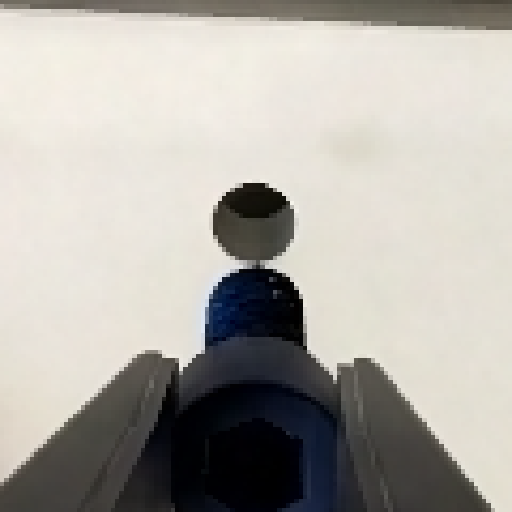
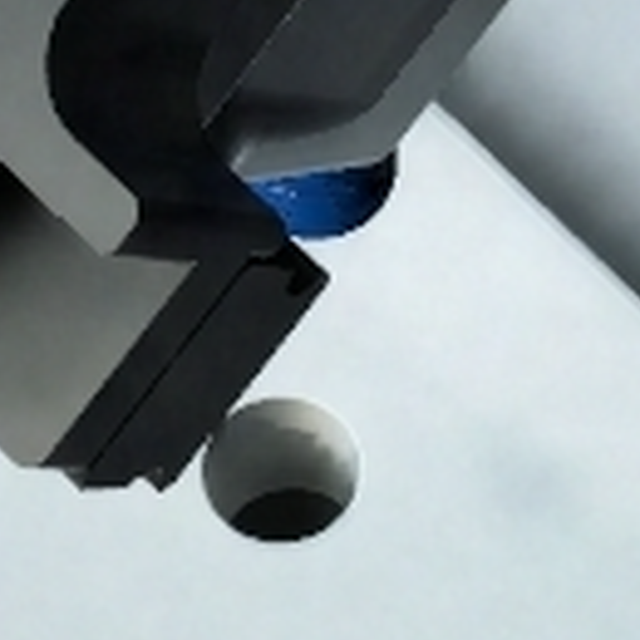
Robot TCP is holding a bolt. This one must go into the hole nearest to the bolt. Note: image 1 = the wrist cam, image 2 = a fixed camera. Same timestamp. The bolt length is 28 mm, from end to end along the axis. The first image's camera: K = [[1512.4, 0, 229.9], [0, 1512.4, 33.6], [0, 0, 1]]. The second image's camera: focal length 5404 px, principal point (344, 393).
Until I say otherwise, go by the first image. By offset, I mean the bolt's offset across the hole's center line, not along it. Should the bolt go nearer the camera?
No
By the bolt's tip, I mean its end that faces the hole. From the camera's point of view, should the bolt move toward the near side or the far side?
Toward the far side.
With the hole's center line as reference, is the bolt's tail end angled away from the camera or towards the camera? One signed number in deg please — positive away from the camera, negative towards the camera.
-1
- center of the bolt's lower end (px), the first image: (255, 308)
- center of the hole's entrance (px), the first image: (254, 223)
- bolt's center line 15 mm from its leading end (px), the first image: (255, 384)
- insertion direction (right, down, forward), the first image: [0.03, -0.22, 0.98]
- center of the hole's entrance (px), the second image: (281, 468)
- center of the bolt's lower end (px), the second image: (318, 169)
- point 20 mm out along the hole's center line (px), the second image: (264, 327)
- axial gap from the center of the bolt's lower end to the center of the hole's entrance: 33.9 mm
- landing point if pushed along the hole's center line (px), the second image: (341, 423)
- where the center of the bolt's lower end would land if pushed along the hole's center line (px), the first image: (258, 184)
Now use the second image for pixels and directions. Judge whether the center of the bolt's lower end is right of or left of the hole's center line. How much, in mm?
3.7 mm right
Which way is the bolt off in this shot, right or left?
It's off to the right.
